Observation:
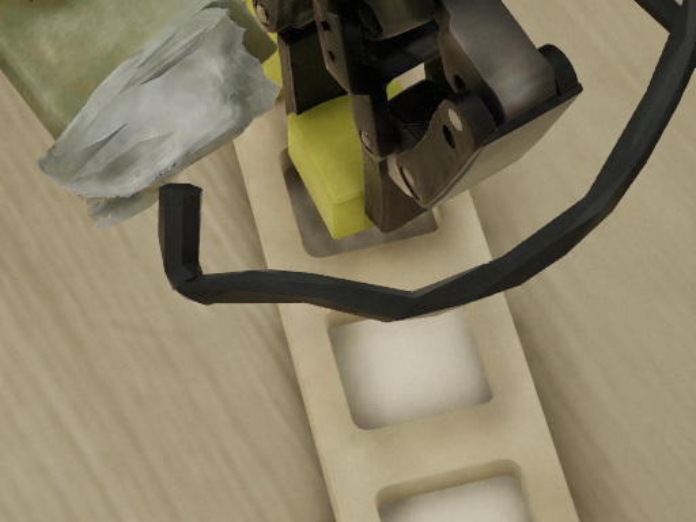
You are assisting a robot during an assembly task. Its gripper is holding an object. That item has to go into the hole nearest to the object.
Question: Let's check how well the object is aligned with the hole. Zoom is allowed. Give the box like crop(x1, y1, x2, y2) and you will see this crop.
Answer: crop(230, 40, 580, 390)
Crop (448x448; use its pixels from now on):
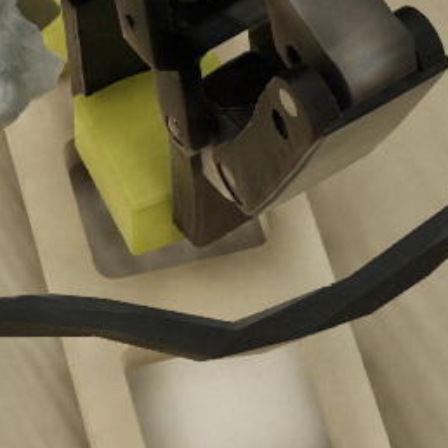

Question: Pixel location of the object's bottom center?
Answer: (173, 177)

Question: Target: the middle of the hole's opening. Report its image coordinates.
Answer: (165, 190)

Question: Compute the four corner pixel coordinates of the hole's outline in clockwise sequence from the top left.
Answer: (58, 140), (230, 102), (275, 242), (98, 283)

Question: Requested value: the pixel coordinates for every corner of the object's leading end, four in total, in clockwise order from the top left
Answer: (73, 145), (211, 98), (274, 209), (133, 259)

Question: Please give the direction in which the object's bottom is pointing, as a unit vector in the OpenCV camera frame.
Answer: [0.00, 0.57, 0.82]

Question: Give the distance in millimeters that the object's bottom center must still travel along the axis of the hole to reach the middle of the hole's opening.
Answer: 3.2 mm

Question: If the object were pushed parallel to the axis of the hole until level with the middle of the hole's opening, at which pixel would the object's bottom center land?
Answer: (173, 186)

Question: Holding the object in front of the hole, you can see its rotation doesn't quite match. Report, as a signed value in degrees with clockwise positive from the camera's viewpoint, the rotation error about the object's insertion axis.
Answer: -10 degrees

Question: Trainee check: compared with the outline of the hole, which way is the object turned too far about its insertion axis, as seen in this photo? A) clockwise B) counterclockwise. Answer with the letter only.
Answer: B

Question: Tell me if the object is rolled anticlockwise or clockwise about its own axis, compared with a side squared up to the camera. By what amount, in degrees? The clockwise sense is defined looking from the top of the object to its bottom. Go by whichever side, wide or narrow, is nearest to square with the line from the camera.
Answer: anticlockwise, 24°

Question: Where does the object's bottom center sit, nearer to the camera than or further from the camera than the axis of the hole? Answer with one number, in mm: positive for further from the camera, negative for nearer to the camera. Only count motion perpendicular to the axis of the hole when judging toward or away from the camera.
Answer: 0.9

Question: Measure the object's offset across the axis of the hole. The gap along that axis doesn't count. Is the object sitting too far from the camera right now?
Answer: Yes

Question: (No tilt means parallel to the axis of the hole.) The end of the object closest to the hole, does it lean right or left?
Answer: It leans left.

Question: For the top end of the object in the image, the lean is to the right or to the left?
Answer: right
